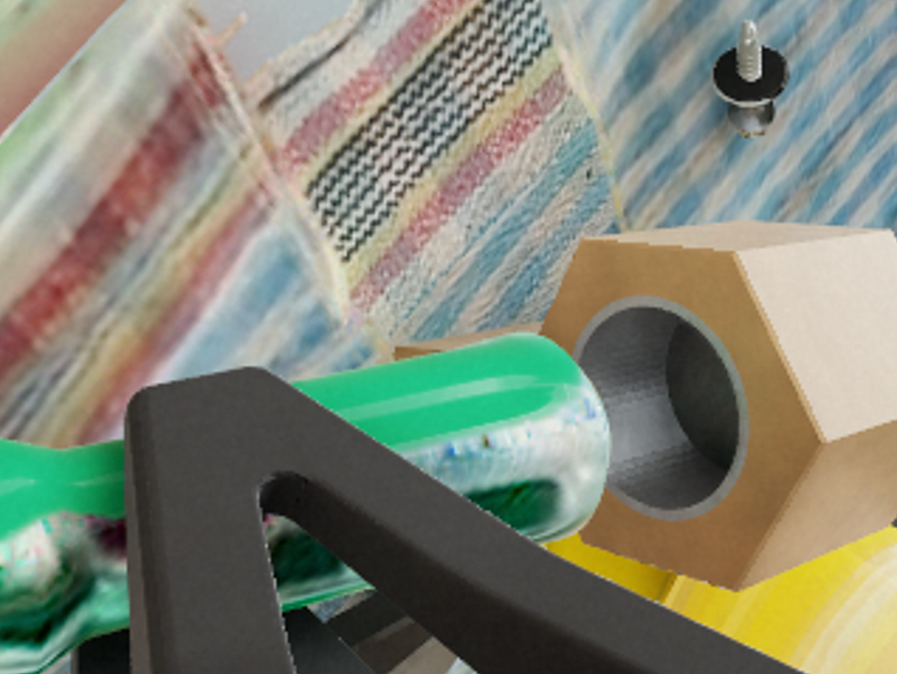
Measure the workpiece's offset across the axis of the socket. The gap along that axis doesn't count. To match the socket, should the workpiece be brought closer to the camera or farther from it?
Farther
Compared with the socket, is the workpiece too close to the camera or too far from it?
Too close
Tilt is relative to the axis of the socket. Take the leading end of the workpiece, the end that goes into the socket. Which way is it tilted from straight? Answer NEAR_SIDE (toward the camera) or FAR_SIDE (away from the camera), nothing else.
NEAR_SIDE
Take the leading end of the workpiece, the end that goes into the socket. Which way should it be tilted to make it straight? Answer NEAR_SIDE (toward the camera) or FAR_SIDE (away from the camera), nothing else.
FAR_SIDE
